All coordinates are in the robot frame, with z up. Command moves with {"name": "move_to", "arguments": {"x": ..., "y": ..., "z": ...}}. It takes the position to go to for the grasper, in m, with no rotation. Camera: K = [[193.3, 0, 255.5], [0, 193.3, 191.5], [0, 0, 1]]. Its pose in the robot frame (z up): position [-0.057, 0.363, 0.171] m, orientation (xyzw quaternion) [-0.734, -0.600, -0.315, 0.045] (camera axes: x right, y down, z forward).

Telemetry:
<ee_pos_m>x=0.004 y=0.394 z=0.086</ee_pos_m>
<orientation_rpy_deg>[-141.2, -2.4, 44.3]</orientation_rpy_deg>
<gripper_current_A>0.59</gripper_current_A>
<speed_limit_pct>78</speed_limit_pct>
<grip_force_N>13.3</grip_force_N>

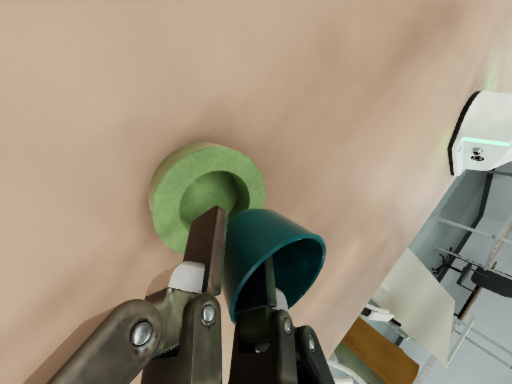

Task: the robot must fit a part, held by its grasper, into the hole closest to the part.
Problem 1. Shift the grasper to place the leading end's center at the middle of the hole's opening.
{"name": "move_to", "arguments": {"x": -0.007, "y": 0.388, "z": 0.052}}

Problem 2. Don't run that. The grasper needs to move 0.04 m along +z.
{"name": "move_to", "arguments": {"x": 0.004, "y": 0.394, "z": 0.126}}
